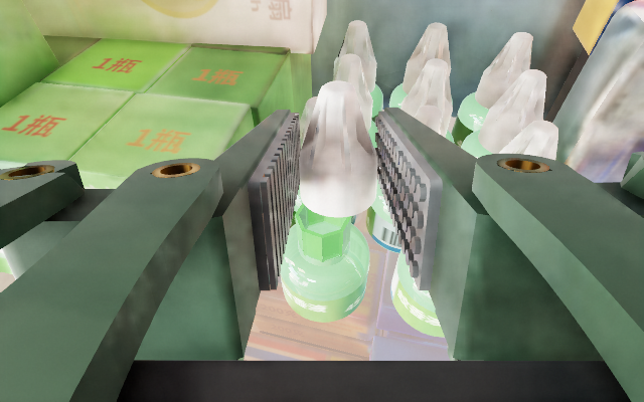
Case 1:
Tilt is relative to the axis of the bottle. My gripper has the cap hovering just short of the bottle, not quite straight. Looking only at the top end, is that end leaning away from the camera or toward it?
Away from the camera.
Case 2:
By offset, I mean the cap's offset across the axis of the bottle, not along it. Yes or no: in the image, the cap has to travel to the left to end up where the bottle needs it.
Yes
